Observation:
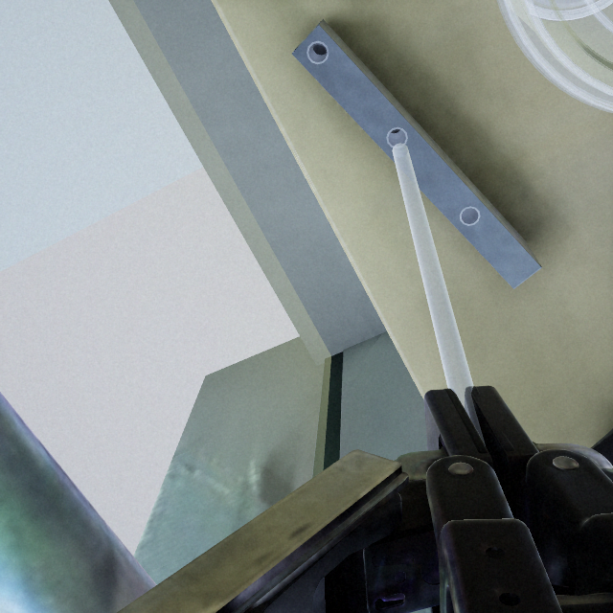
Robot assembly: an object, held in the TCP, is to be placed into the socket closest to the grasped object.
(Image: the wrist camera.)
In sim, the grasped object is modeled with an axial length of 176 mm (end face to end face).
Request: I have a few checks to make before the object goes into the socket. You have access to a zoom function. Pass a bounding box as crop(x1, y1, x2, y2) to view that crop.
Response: crop(360, 100, 460, 200)
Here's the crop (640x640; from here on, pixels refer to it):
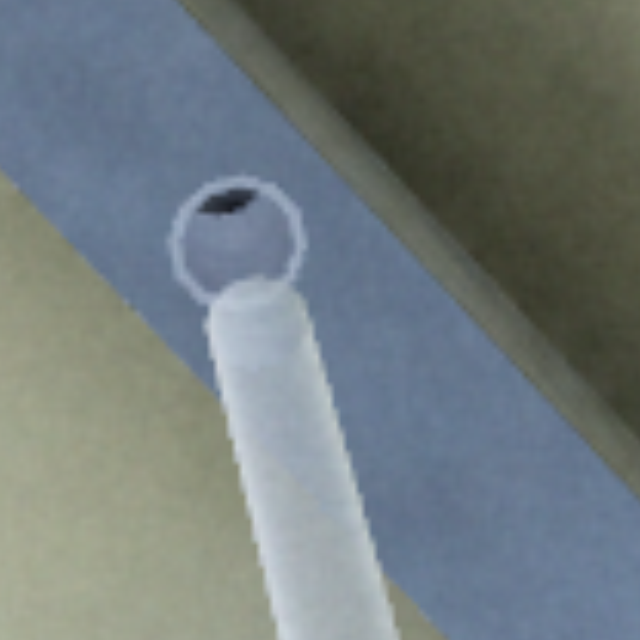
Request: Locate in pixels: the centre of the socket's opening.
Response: (237, 244)
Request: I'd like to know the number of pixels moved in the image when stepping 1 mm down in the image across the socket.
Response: 16.8
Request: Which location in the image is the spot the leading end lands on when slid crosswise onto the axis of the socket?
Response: (242, 265)
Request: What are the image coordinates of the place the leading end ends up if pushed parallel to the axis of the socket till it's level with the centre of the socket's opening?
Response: (251, 300)
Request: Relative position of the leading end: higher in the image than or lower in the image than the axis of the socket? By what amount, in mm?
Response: Lower, 3 mm
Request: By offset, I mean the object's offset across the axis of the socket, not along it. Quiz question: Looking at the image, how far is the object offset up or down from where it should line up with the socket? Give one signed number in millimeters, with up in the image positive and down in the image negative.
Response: -3 mm
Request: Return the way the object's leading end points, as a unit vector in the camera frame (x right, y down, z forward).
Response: [-0.01, -0.62, 0.79]
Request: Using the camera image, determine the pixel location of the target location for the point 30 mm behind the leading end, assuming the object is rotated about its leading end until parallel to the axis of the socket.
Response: (287, 455)
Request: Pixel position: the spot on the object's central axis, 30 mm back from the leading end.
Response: (320, 568)
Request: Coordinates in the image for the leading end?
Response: (256, 323)
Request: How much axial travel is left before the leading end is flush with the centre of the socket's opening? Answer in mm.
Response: Can't tell exactly when looking along the axis: about 0 to 22 mm. A look from the side would help.
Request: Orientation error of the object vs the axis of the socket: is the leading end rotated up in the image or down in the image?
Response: Up
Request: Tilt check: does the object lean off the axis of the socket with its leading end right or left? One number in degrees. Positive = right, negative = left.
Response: -4.2
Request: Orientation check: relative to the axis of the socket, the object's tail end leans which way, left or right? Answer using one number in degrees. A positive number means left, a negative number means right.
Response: -4.2
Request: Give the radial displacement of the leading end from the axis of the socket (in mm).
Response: 4 mm
